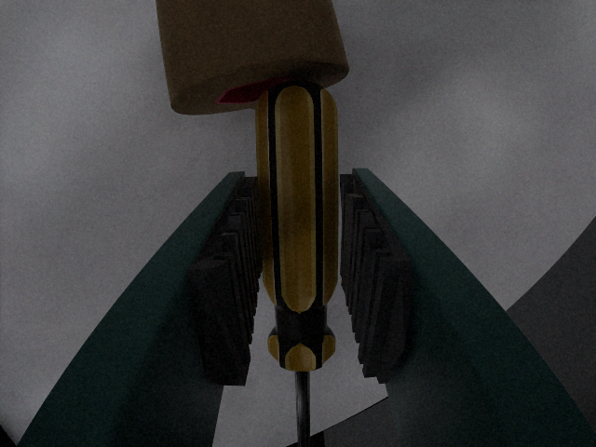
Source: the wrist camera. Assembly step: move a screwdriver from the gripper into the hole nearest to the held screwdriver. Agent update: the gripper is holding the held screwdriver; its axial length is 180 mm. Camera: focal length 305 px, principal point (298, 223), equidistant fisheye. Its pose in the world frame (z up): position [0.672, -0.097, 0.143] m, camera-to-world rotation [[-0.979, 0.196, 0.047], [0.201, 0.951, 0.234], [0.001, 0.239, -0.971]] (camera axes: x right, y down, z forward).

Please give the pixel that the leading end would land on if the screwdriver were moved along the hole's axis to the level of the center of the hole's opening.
(294, 78)
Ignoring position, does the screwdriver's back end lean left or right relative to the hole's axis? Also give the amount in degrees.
Left, 10°
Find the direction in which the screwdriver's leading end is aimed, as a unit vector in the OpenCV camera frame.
[-0.02, -0.97, -0.22]
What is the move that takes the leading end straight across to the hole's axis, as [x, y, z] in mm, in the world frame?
[9.6, 0.0, -6.6]
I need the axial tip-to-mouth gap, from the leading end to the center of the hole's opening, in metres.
0.0006 m
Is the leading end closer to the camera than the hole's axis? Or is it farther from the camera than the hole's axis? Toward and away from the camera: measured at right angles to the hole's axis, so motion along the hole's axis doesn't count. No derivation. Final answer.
Closer
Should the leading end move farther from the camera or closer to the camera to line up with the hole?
Farther
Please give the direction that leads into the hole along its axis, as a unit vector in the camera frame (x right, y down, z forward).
[-0.20, -0.95, -0.23]
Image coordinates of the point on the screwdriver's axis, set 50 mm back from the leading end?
(299, 269)
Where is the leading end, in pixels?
(295, 81)
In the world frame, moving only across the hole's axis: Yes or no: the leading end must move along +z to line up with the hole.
No
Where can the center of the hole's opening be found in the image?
(260, 91)
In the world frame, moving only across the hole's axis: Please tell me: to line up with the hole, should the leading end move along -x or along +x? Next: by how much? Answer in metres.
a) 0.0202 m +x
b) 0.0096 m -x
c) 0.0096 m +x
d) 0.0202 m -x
c
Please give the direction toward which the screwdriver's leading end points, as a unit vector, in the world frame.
[-0.18, -0.98, -0.02]
